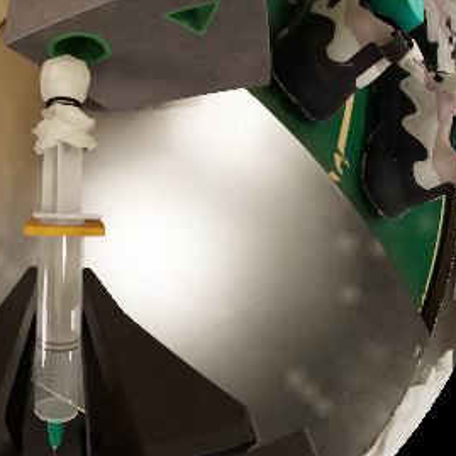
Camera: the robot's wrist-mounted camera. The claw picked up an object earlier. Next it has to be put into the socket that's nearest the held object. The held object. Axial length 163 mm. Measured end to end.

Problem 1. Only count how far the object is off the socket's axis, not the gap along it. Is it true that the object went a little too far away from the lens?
Yes

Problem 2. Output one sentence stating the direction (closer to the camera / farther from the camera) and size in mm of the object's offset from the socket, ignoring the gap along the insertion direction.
The object is 2.0 mm farther from the camera.

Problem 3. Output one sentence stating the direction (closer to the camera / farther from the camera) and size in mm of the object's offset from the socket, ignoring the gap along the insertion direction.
The object is 2.0 mm farther from the camera.

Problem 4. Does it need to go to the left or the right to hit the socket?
right
